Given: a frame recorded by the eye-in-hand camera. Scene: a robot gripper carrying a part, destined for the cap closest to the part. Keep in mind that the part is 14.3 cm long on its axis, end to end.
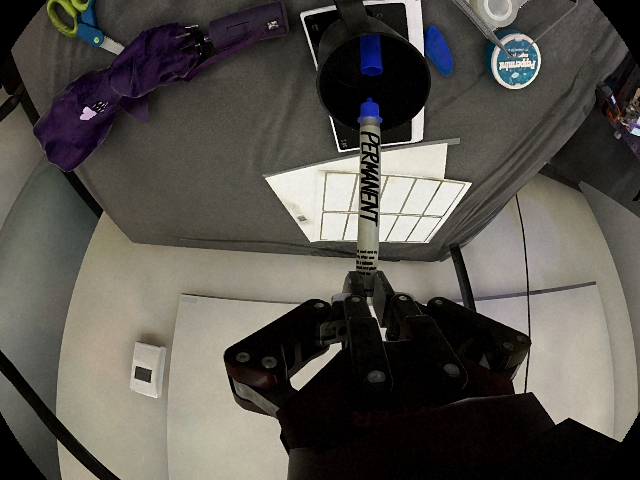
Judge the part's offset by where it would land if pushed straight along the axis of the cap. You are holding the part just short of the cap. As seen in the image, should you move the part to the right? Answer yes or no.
Yes
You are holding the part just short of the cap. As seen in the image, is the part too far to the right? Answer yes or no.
No
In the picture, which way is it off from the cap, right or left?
left
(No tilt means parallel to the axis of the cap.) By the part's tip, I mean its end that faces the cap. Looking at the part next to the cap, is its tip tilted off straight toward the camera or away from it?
Its tip is tilted off away from the camera.
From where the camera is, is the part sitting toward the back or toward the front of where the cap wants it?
front
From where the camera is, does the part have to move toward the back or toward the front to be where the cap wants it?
back
